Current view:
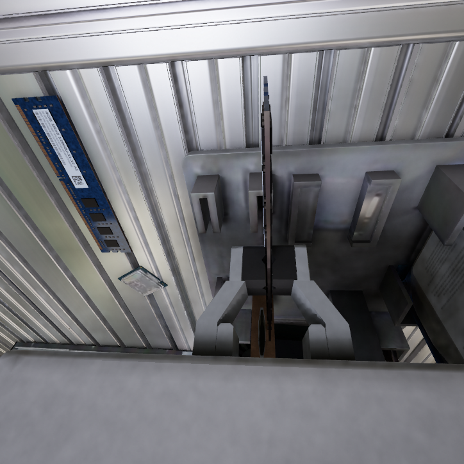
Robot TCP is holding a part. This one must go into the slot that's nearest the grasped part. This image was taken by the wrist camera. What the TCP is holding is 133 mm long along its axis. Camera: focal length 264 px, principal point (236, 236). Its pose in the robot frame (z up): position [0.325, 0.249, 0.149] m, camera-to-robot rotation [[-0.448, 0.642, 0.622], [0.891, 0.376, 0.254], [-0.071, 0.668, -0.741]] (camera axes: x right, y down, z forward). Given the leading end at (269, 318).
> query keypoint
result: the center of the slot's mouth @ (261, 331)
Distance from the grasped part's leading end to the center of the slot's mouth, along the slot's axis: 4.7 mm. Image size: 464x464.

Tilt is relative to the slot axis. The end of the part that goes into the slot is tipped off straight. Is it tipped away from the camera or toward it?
away
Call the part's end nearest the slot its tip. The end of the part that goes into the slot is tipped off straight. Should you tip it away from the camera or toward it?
toward
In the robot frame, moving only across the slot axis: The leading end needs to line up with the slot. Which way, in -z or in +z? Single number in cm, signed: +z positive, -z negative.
0.65
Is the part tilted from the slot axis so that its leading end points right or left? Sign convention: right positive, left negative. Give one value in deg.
1
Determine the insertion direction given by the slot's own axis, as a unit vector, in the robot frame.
[0.85, 0.52, 0.00]
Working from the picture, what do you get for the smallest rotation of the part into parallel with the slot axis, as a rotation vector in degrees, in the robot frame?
[2, -3, -1]
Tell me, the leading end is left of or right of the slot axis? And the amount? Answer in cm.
right, 0.48 cm
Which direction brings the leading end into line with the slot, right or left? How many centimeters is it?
left, 0.48 cm
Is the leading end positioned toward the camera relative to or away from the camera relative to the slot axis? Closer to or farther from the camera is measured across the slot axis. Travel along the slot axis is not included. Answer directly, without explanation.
away
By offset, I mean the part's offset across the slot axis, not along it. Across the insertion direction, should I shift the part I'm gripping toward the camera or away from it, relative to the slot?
I should shift it toward the camera.
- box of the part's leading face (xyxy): [267, 297, 270, 341]
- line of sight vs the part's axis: 28°
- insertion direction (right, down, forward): [0.08, 0.74, 0.66]
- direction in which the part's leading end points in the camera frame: [0.09, 0.70, 0.71]
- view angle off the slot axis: 28°
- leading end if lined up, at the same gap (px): (261, 327)
